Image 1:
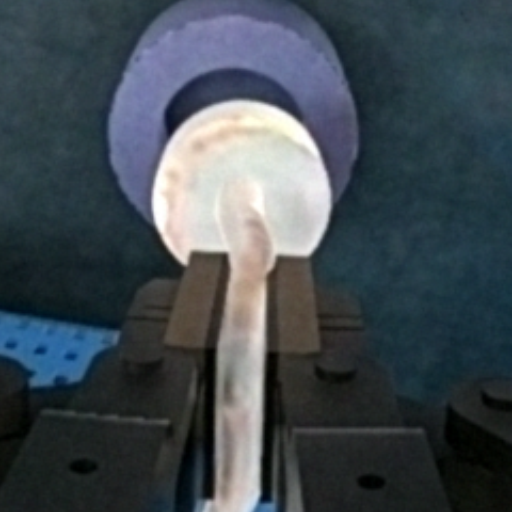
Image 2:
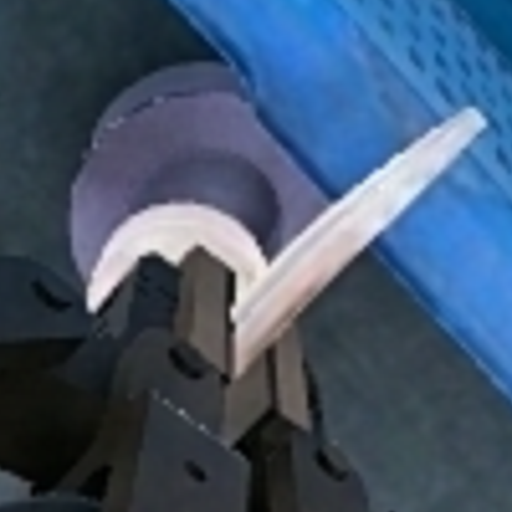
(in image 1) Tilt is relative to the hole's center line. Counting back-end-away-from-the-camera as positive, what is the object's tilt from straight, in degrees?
-5 degrees

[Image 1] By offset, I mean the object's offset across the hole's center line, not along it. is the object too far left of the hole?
no

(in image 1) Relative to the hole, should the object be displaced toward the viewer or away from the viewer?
Away from the viewer
